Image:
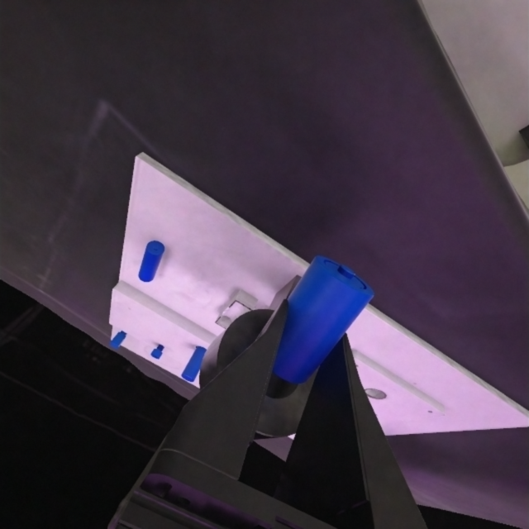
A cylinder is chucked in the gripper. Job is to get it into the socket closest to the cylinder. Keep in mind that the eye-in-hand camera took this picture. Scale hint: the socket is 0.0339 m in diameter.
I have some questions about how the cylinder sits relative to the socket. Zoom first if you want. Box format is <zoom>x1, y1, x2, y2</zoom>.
<zoom>200, 200, 450, 450</zoom>
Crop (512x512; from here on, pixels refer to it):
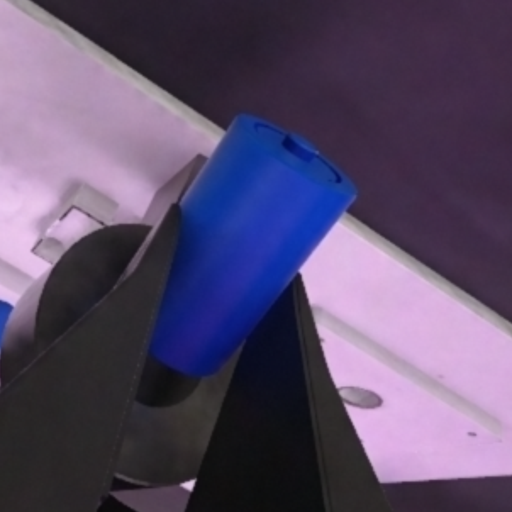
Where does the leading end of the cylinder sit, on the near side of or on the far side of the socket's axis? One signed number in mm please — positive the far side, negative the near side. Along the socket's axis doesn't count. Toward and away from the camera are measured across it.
1.6
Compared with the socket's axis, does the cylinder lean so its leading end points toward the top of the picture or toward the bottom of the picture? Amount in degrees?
23 deg down
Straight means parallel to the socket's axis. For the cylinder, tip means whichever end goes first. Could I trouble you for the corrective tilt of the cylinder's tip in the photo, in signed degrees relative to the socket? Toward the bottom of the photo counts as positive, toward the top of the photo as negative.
-23°
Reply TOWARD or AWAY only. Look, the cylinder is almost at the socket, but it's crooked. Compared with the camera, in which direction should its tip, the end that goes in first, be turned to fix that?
AWAY
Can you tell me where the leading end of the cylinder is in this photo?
(171, 326)
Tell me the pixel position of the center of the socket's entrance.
(154, 338)
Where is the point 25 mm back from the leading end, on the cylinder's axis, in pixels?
(221, 256)
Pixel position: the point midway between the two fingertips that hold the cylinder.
(228, 253)
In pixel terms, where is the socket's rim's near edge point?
(103, 364)
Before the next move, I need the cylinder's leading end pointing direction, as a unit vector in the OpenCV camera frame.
[-0.48, 0.82, 0.31]
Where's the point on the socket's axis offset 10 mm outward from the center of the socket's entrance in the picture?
(173, 329)
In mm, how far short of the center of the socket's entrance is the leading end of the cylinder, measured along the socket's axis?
7.5 mm
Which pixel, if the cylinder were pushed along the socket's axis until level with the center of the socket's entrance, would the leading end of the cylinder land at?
(157, 333)
